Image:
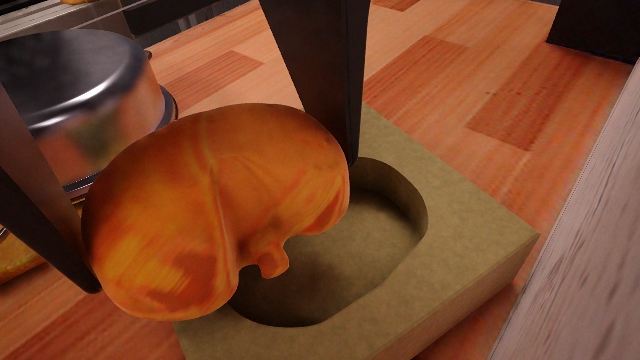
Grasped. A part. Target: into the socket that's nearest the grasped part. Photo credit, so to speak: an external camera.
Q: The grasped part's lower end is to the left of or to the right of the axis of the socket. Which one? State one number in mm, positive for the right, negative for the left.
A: -23.0
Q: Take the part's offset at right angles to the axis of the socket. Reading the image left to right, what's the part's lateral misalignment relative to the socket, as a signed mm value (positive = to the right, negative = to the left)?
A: -23.0 mm
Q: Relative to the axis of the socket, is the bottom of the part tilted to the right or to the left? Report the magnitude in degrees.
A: Right, 1°
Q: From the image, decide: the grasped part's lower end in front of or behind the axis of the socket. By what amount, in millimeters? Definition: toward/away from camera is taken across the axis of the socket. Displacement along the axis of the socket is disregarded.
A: In front, 0.3 mm
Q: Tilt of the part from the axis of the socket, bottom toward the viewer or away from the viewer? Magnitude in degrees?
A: Toward, 2°
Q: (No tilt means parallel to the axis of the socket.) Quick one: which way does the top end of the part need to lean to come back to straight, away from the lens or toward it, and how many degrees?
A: Toward the lens, 2°
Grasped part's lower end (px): (231, 214)
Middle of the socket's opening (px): (320, 224)
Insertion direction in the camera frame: [0.05, 0.70, 0.71]
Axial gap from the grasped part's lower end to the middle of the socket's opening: 12.3 mm
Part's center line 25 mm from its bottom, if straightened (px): (207, 139)
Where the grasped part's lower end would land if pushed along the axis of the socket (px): (240, 242)
